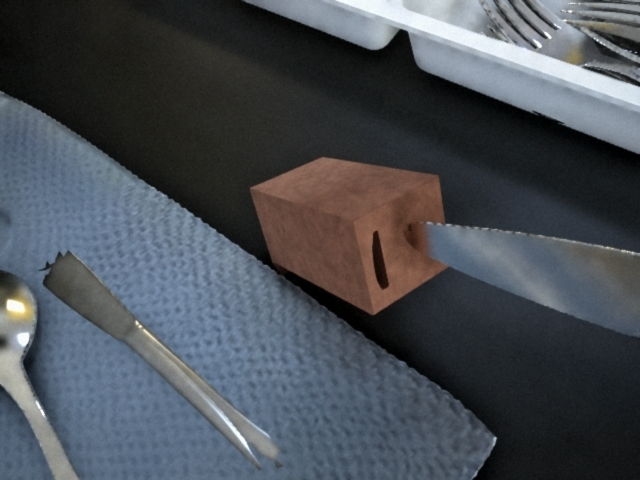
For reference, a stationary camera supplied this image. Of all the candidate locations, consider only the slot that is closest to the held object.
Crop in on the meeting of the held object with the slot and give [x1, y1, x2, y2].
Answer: [310, 130, 580, 400]
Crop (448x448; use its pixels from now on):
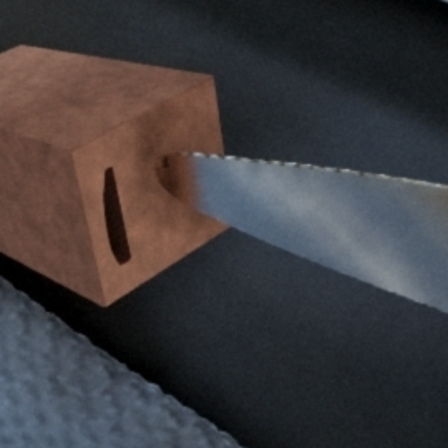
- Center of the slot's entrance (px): (113,218)
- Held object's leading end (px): (156,170)
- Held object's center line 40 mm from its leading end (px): (370,235)
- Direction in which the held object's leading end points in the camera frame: [-0.55, -0.22, 0.81]
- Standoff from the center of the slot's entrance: 4 mm
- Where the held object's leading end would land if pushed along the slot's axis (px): (141,165)
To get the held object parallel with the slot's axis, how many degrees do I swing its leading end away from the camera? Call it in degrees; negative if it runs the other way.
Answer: -1
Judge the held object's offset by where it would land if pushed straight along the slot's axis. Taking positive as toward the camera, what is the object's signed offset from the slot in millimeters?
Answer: -2 mm
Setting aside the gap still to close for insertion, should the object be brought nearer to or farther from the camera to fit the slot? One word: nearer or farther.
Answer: nearer
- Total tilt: 1°
